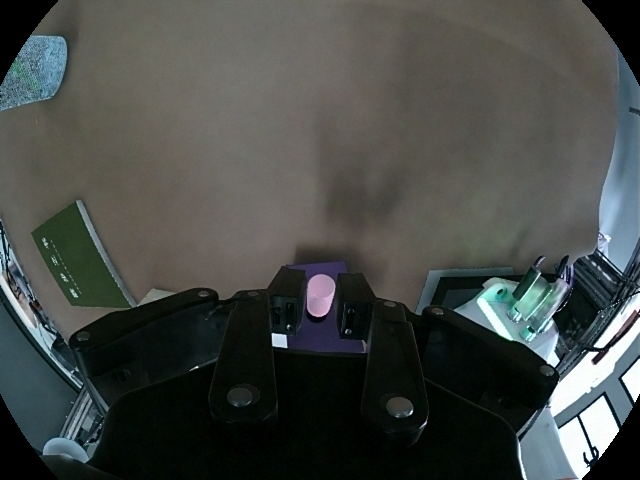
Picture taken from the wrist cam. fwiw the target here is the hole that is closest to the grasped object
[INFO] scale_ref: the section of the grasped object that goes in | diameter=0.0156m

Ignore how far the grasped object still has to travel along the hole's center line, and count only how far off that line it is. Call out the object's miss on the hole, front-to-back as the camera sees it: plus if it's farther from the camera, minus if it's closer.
-2.4 mm
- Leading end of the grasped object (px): (318, 305)
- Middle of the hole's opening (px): (316, 312)
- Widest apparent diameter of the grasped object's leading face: 23 px
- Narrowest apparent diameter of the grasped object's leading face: 21 px
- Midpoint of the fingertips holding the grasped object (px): (320, 285)
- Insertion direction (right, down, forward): [-0.06, 0.59, 0.81]
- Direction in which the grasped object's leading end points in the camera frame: [-0.06, 0.58, 0.81]
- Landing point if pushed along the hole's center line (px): (316, 315)
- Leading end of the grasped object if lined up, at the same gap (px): (318, 302)
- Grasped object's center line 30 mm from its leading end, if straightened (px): (321, 287)
